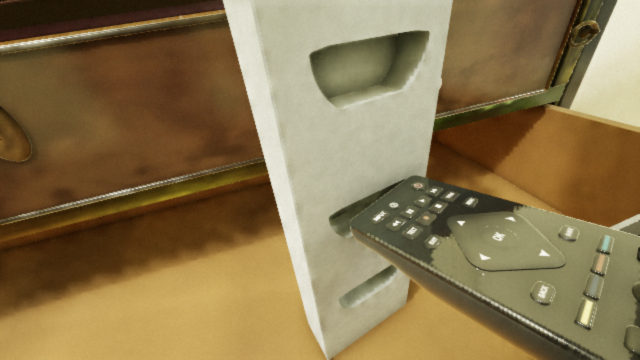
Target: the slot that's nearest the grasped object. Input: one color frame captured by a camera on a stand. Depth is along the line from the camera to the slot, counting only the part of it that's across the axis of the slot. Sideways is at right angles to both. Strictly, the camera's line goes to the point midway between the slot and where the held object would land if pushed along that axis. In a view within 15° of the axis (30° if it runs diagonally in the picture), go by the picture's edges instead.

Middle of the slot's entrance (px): (373, 209)
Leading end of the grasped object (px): (383, 210)
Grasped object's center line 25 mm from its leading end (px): (428, 229)
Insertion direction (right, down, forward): [-0.49, -0.43, 0.75]
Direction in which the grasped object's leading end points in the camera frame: [-0.64, -0.27, 0.72]
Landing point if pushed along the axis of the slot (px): (376, 204)
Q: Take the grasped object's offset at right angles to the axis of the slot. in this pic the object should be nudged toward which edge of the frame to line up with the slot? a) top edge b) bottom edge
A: b
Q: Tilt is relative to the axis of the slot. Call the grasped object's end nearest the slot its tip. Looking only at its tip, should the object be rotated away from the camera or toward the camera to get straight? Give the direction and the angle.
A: Away from the camera, 2°
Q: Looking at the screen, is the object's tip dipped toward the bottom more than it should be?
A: Yes
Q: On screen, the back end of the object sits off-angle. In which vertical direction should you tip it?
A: Down
